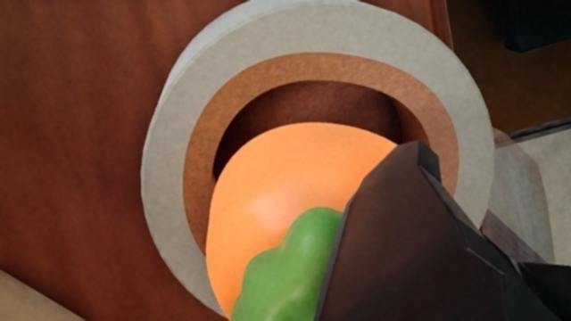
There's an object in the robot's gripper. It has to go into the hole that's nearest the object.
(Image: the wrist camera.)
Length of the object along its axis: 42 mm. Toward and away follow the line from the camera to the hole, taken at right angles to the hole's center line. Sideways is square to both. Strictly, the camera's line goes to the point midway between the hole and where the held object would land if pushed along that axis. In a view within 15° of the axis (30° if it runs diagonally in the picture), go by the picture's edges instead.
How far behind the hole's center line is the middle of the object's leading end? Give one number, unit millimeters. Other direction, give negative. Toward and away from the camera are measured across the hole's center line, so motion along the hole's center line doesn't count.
2.5

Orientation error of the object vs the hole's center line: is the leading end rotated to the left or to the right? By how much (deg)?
right, 5°

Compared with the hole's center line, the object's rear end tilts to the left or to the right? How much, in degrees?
left, 5°
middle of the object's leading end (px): (320, 221)
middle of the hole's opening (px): (323, 185)
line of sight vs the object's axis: 25°
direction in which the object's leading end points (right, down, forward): [-0.02, -0.32, 0.95]
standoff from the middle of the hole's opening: 8.4 mm
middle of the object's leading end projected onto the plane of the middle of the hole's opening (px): (313, 203)
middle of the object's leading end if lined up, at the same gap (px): (332, 202)
